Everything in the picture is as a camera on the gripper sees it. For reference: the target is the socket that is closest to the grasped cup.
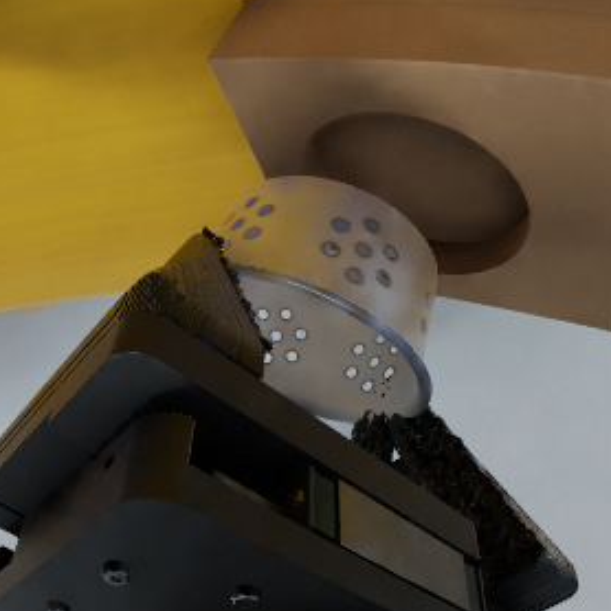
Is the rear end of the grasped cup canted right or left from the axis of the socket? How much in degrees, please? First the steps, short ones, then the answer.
Leading end at (334, 246)
30 mm back along its center line: (297, 337)
If it were straight, that would be at (296, 338)
The difference has a component of 1.3 px right
At about 3.87 px/mm, that's 1.3 / 3.87 = 0.3 mm
Its rear end leans asin(0.3 / 30) = 1° that way, so its leading end points left
Answer: 1° right

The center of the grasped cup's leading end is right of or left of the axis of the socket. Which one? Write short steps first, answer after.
Leading end at (334, 246), socket at (411, 202)
Gap along the axis ≈ 16.3 mm
Pushed straight in, it lands at (353, 202)
Its miss has a component of 54.4 px left
Scale that way ≈ 3.56 px/mm
Offset = 54.4 / 3.56 = 15.3 mm
Answer: left

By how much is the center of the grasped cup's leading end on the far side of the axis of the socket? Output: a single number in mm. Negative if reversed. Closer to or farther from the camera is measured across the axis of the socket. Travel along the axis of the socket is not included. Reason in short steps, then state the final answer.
Leading end at (334, 246), socket at (411, 202)
Gap along the axis ≈ 16.3 mm
Pushed straight in, it lands at (353, 202)
Its miss has a component of 22.1 px away from the camera
Scale that way ≈ 2.09 px/mm
Offset = 22.1 / 2.09 = 10.6 mm
Answer: 10.6

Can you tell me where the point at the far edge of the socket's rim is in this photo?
(385, 260)

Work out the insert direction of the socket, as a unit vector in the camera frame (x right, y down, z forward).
[0.41, -0.86, 0.31]

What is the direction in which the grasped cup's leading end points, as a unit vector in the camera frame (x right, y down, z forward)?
[0.40, -0.85, 0.34]
